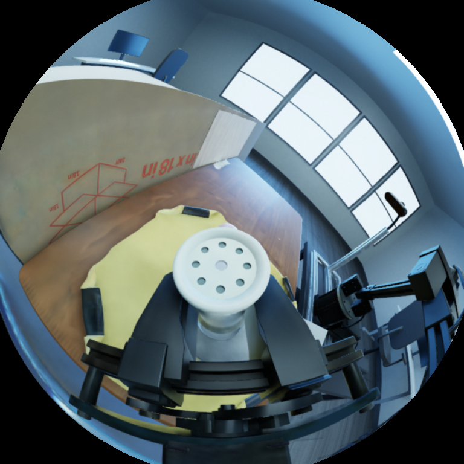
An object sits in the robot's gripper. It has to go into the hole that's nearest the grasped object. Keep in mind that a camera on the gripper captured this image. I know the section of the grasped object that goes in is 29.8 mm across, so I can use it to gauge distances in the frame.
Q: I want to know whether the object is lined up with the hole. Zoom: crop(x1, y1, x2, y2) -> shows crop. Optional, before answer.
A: crop(160, 280, 270, 390)
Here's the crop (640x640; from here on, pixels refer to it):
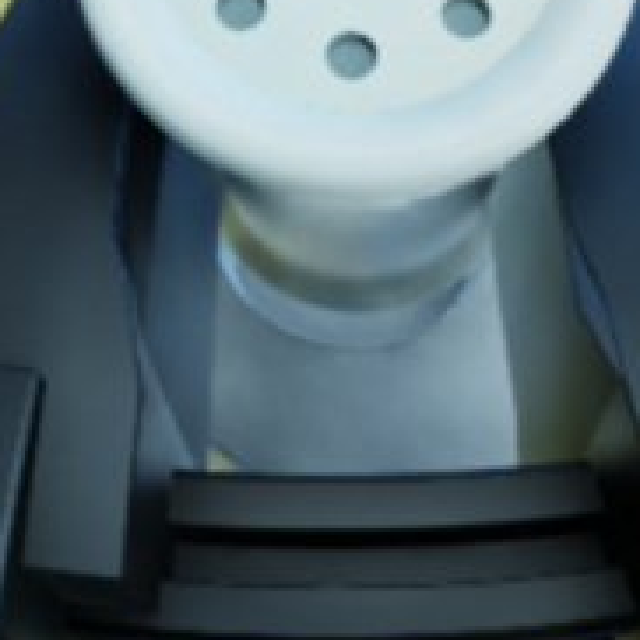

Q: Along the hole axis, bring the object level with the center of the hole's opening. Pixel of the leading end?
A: [356, 206]

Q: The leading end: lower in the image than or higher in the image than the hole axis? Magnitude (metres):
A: higher, 0.0003 m

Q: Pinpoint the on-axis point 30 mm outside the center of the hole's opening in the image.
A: [357, 147]

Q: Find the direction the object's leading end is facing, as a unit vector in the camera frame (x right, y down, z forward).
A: [-0.05, 0.66, 0.75]

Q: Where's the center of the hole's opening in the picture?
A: [353, 208]

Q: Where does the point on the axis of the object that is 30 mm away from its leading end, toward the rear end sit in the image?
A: [357, 47]

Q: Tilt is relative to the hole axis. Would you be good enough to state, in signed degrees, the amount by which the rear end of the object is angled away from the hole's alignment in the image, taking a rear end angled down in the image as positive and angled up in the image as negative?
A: -2°

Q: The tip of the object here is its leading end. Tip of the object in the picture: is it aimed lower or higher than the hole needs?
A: lower

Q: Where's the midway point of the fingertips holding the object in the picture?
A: [356, 47]

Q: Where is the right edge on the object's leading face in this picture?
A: [515, 163]

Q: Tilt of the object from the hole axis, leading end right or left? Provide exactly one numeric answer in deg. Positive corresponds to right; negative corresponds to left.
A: 1

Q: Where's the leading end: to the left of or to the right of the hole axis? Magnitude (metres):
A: right, 0.0003 m

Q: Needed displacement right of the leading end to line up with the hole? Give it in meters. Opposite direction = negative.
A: -0.0003

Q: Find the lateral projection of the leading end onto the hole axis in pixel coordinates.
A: [356, 165]

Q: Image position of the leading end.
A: [359, 163]
